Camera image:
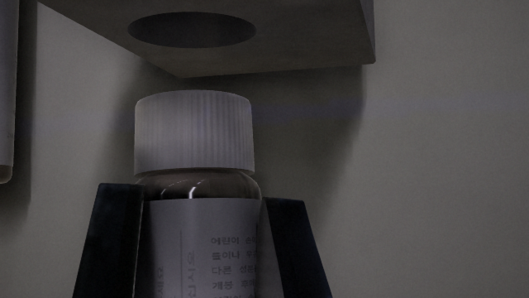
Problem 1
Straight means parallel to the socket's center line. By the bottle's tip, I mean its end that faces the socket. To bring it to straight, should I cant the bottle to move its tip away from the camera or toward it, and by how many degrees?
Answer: Tip toward the camera, 3°

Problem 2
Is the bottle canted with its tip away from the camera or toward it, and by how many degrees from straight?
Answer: Tip away from the camera, 3°
